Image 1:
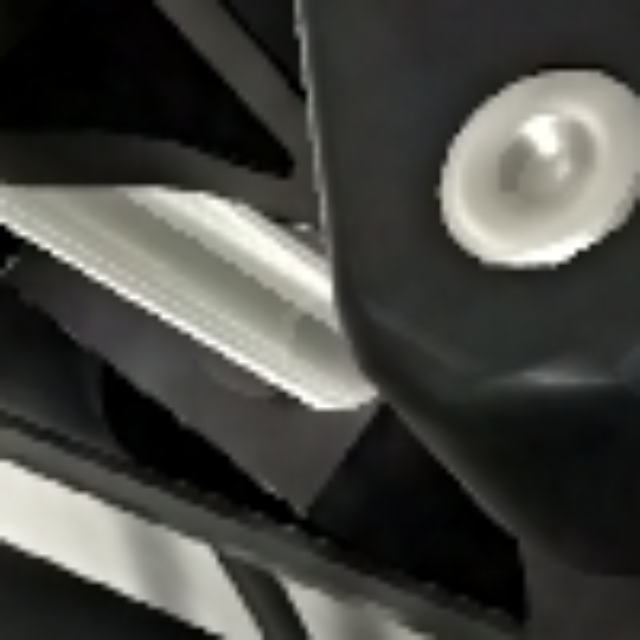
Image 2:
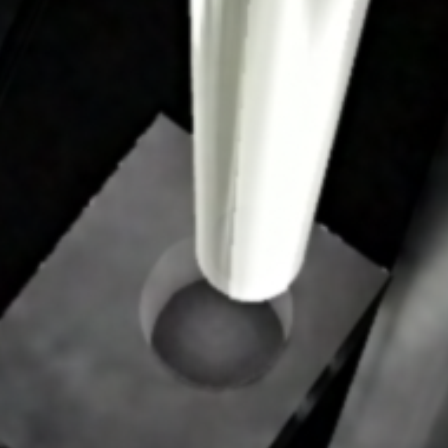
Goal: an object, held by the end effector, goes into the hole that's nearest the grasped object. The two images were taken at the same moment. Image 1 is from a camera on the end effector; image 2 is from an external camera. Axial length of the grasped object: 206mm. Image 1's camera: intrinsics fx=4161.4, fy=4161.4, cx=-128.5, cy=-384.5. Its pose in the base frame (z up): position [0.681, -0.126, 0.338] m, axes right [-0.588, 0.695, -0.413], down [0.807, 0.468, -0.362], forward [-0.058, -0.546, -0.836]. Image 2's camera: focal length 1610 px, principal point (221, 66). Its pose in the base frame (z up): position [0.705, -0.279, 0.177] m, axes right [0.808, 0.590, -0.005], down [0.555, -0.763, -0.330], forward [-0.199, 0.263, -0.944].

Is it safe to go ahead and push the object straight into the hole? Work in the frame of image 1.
Not yet. Move the object 0.006 m left and 0.004 m up in the image. Then guide it straight in.
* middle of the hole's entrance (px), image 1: (271, 309)
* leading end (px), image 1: (339, 346)
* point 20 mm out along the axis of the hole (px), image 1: (182, 250)
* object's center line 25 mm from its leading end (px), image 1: (231, 278)
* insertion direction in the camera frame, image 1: [0.41, 0.36, 0.84]
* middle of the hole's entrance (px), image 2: (216, 308)
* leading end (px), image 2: (250, 247)
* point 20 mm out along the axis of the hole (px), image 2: (214, 261)
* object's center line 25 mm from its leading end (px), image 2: (258, 173)
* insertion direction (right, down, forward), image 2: [0.01, 0.33, 0.94]
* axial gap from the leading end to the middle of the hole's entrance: 0.000 m
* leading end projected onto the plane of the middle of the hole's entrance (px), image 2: (250, 247)
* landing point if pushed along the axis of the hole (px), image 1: (339, 347)
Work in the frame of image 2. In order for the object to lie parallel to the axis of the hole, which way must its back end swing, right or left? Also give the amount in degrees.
0.9° left
